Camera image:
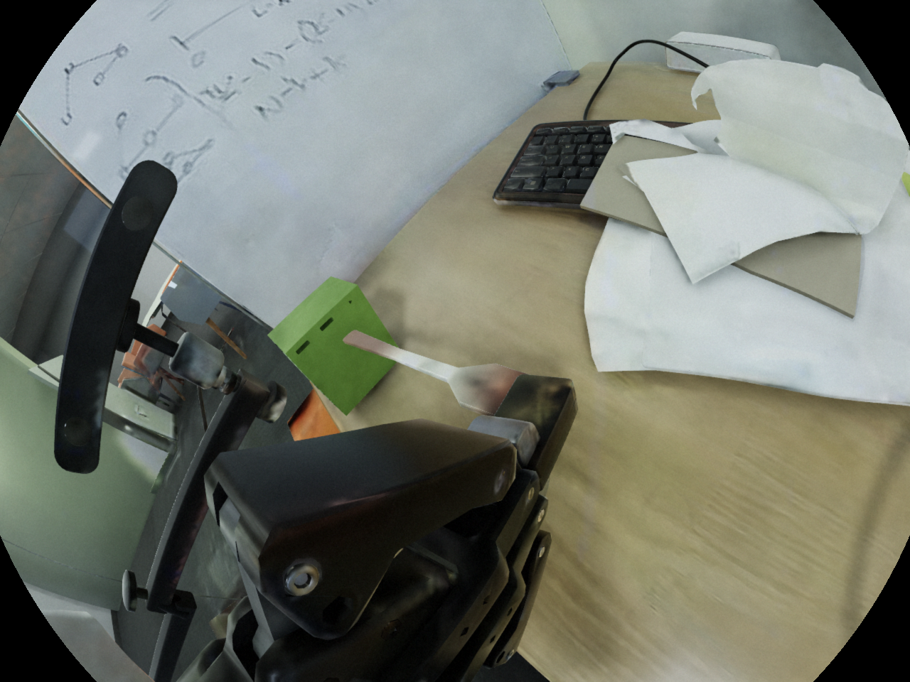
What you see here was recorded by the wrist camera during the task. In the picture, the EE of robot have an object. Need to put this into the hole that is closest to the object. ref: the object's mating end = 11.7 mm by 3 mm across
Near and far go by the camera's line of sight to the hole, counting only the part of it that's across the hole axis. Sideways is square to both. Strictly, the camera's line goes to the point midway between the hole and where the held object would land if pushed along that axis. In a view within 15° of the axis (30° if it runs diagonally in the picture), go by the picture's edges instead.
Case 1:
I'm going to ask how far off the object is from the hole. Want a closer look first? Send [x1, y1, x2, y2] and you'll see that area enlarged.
[280, 280, 380, 380]
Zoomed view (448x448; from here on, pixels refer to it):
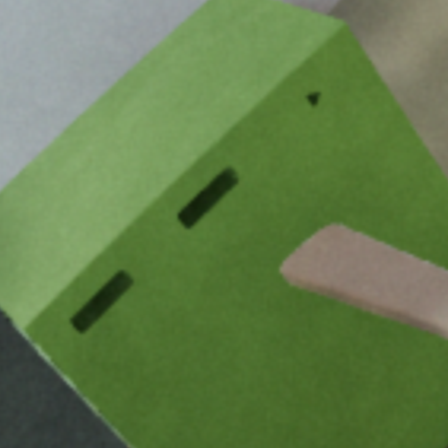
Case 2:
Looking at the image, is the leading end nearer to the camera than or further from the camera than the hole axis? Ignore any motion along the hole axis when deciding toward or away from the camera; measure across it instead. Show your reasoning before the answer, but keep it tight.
Leading end at (306, 250), hole at (208, 197)
Gap along the axis ≈ 28.7 mm
Pushed straight in, it lands at (225, 203)
Its miss has a component of 17.3 px further from the camera
Scale that way ≈ 5.21 px/mm
Offset = 17.3 / 5.21 = 3.3 mm
=> further
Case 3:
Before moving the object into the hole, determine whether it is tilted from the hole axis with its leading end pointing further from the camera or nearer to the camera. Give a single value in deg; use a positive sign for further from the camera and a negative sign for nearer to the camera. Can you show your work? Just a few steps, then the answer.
Leading end at (306, 250)
30 mm back along its center line: (402, 287)
If it were straight, that would be at (411, 311)
The difference has a component of 18.7 px nearer to the camera
At about 5.87 px/mm, that's 18.7 / 5.87 = 3.2 mm
Its back end leans asin(3.2 / 30) = 6° that way, so its leading end points further from the camera
=> 6
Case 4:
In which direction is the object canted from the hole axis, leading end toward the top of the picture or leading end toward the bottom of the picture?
down
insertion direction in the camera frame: [-0.71, -0.28, 0.64]
